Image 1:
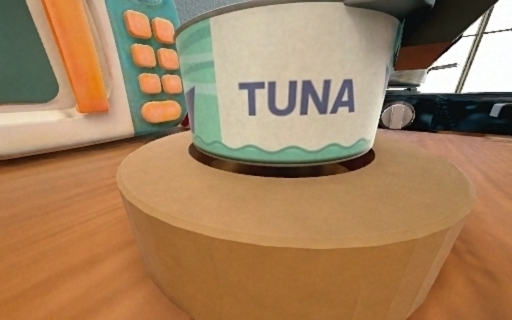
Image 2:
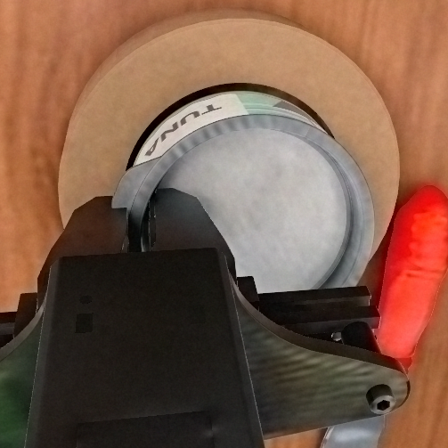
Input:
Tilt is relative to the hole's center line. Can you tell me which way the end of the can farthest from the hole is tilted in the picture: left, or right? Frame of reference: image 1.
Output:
Left
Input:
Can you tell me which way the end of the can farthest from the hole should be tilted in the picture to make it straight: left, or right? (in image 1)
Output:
Right
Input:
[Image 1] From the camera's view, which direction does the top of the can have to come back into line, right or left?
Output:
Right
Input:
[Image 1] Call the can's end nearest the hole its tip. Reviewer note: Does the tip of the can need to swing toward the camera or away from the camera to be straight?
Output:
The tip needs to swing 2.3° toward the camera.
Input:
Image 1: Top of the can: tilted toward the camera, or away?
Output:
Toward
